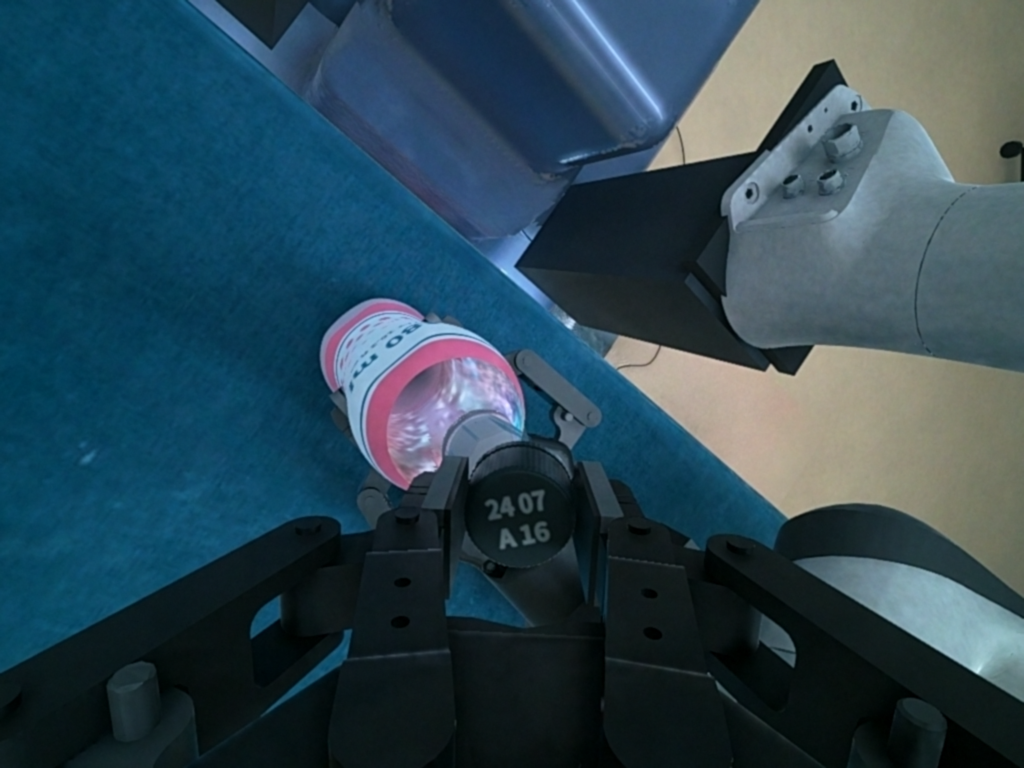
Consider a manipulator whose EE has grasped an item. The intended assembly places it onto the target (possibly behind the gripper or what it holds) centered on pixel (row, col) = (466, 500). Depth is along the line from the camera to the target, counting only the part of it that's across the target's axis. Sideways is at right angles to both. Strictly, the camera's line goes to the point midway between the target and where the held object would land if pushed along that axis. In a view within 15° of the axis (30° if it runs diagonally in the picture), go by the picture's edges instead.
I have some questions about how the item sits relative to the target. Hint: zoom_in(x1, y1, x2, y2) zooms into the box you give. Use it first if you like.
zoom_in(440, 410, 620, 590)
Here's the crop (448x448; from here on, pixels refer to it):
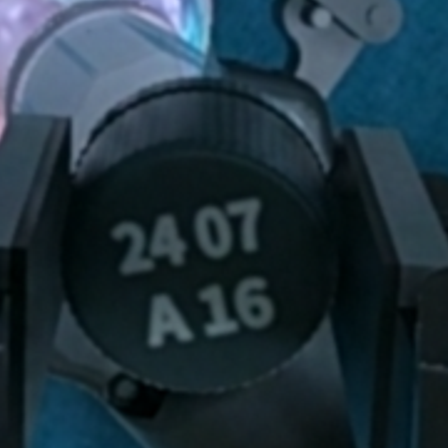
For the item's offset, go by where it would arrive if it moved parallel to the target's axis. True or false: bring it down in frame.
False
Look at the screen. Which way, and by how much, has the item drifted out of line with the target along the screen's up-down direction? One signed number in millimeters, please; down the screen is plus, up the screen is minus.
+0.9 mm
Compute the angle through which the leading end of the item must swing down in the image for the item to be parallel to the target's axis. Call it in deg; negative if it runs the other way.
19
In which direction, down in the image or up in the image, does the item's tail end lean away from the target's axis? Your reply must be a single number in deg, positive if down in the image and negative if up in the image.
19
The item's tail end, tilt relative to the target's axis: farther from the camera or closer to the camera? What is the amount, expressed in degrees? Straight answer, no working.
18° closer
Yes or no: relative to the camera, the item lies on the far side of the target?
Yes
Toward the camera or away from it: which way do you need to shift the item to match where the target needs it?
Toward
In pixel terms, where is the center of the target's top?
(149, 141)
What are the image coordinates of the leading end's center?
(199, 197)
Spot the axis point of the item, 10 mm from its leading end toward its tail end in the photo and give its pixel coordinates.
(198, 236)
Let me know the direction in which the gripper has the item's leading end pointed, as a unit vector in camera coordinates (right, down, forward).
[0.02, -0.25, 0.97]
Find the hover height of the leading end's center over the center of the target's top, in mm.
7.3
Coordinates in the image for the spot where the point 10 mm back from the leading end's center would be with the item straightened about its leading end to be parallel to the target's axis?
(237, 232)
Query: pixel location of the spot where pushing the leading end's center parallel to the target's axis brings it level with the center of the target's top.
(173, 173)
